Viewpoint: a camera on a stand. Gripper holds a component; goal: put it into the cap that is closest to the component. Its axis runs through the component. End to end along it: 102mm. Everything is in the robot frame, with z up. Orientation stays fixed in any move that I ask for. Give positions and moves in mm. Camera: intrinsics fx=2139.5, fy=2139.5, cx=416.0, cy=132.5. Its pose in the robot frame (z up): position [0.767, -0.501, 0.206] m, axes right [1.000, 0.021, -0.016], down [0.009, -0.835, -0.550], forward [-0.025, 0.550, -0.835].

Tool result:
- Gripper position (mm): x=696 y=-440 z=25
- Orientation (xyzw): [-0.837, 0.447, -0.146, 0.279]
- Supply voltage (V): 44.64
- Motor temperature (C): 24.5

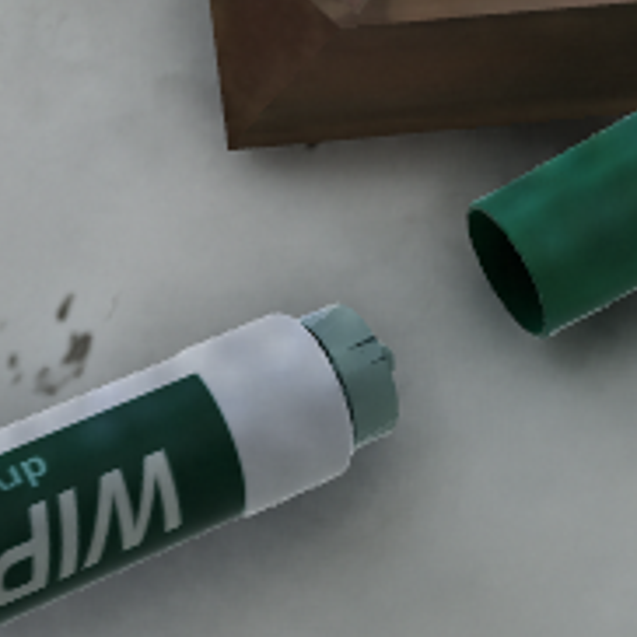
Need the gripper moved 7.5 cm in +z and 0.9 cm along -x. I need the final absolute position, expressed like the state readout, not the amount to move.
x=687 y=-440 z=100
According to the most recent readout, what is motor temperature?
24.5 C
